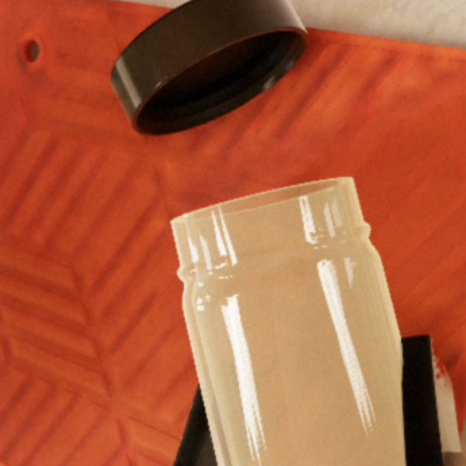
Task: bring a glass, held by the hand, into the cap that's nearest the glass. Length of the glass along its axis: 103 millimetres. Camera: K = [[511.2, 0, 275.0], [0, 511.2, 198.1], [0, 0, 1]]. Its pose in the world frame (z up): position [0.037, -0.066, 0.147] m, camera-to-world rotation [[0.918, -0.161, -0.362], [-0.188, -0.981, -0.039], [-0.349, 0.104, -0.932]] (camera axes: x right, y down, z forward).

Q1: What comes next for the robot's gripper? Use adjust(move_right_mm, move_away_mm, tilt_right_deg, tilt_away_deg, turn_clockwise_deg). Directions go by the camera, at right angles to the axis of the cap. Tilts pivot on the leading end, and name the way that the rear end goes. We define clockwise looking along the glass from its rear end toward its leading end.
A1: adjust(4.7, 3.2, 15, 0, 0)
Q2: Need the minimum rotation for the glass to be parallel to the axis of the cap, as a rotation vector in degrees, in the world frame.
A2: [5, 2, 13]
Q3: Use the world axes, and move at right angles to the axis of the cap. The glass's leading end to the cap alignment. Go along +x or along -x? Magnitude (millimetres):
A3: +x, 3 mm
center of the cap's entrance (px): (223, 87)
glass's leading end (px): (262, 200)
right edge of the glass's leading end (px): (352, 178)
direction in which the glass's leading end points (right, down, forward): [-0.23, -0.97, 0.07]
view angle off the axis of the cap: 72.4 degrees
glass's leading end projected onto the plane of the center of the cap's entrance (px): (204, 92)
